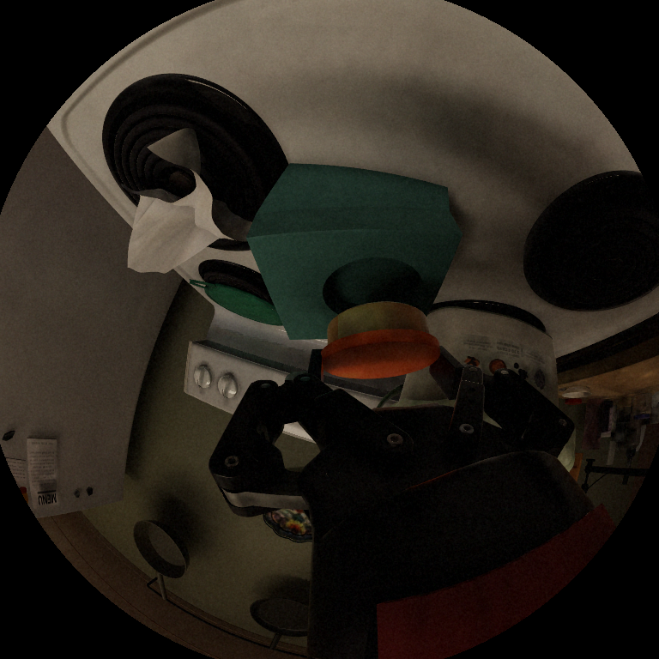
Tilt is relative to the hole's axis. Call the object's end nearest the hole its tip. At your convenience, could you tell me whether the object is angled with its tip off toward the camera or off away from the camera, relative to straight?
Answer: Toward

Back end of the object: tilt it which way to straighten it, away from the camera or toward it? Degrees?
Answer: Toward the camera, 5°

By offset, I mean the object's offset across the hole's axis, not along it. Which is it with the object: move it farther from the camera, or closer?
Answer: Move it closer to the camera, 10 mm.

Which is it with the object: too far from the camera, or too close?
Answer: Too far from the camera, 10 mm.

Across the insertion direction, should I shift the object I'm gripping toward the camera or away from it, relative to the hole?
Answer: I should shift it toward the camera.
